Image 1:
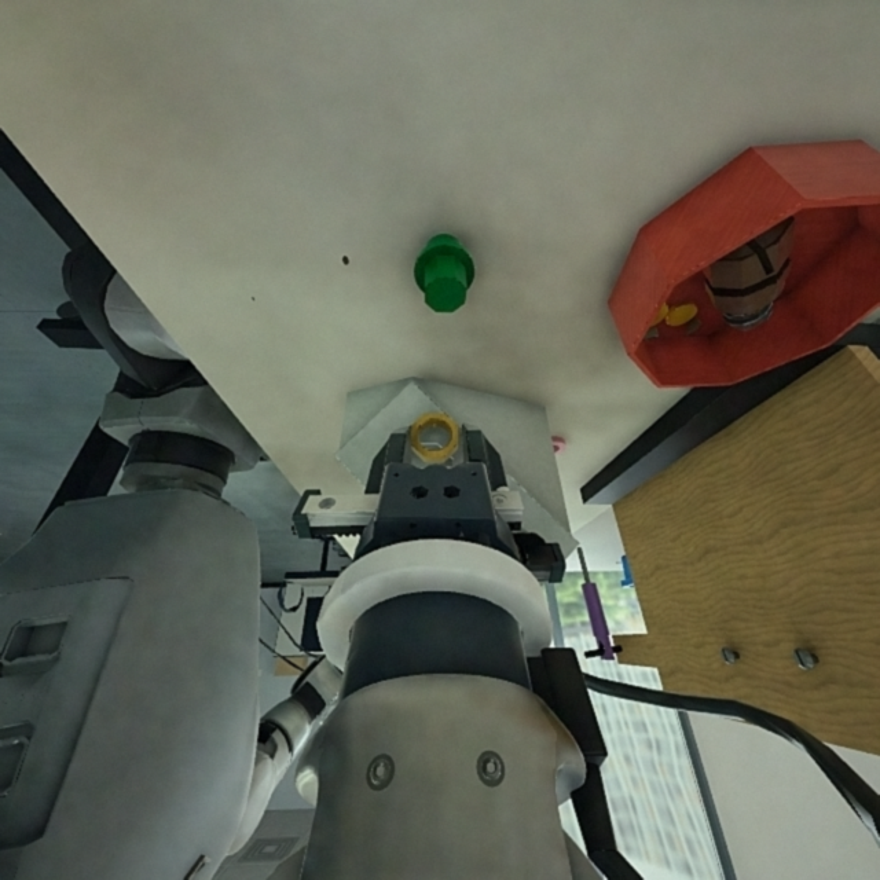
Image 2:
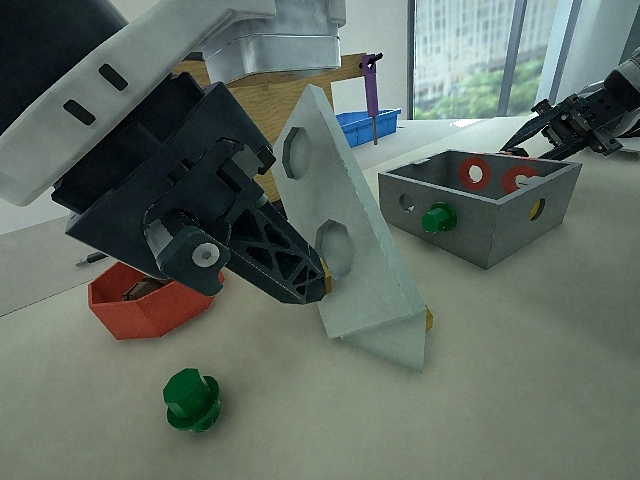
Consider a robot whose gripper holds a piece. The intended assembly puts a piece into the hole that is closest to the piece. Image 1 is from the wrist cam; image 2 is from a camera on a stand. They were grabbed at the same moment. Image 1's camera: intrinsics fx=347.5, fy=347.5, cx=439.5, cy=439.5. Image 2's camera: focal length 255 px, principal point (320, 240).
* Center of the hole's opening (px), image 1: (426, 470)
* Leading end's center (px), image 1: (434, 441)
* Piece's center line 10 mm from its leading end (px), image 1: (434, 434)
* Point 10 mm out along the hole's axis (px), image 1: (425, 468)
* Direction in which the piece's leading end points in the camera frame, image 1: [0.01, 0.39, 0.92]
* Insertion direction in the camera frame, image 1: [-0.02, 0.15, 0.99]
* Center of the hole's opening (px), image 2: (332, 249)
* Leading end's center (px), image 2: (316, 273)
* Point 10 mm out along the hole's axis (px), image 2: (318, 251)
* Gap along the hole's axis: 4.7 mm
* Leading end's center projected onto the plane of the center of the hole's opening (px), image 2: (322, 272)
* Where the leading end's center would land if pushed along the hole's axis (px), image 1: (434, 442)
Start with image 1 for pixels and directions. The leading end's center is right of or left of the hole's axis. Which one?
Right
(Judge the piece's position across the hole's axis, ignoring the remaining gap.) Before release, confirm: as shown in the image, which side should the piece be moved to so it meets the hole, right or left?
Left
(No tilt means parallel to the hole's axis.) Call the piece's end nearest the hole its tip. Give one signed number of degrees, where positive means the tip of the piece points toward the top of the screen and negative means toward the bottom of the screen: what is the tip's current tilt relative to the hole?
-14
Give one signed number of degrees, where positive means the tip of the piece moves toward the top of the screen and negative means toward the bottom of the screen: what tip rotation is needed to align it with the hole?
14
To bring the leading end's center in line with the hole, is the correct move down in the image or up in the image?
Down
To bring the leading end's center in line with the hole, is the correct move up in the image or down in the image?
Down
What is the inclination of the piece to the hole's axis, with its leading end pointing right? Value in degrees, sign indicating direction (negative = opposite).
2
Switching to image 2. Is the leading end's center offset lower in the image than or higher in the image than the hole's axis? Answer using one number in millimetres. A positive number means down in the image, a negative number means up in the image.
12.3
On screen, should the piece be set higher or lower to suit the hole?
higher
